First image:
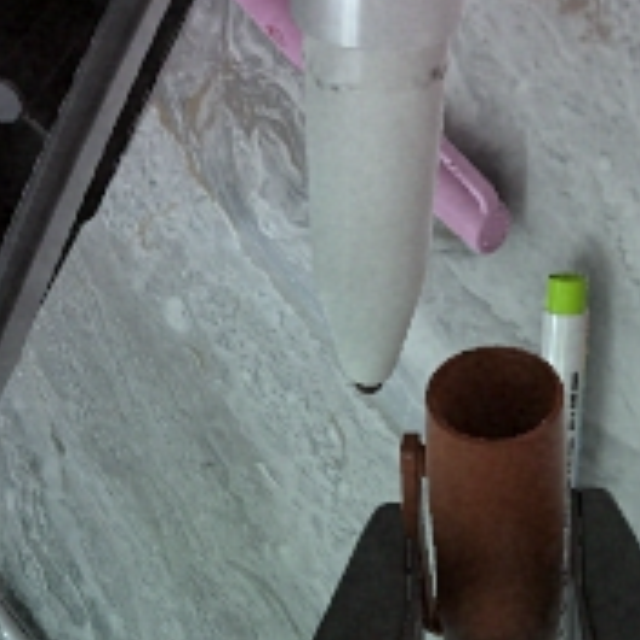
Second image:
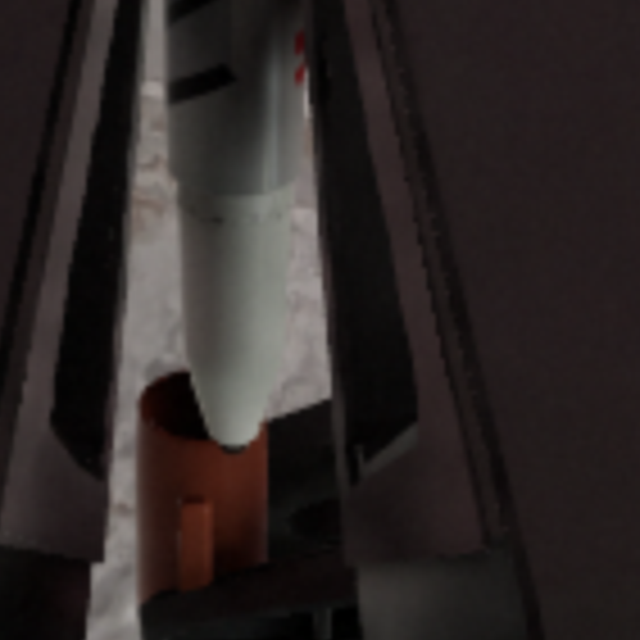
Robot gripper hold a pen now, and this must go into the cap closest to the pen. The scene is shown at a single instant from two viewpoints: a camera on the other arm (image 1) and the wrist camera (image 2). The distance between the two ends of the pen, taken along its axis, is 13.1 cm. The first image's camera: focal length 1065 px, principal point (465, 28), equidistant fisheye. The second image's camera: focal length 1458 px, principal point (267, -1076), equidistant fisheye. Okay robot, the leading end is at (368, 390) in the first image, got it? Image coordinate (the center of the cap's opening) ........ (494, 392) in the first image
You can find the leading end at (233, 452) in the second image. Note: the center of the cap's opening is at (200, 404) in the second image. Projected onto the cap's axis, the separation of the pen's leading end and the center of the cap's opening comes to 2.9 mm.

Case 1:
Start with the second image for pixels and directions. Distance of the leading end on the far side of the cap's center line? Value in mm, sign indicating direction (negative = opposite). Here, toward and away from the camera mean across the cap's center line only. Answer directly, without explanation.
-9

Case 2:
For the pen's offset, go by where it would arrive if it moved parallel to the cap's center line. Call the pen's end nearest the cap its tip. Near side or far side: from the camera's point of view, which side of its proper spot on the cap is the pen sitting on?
Near side

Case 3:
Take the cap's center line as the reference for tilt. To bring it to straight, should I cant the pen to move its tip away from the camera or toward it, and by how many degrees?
Tip away from the camera, 6°

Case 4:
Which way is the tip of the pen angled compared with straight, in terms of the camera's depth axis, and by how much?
Toward the camera, 6°
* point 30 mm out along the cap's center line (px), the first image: (485, 54)
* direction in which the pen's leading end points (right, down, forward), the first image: [-0.07, 0.88, 0.47]
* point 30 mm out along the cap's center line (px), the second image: (201, 164)
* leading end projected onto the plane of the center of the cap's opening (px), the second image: (233, 473)
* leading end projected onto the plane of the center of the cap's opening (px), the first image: (372, 415)
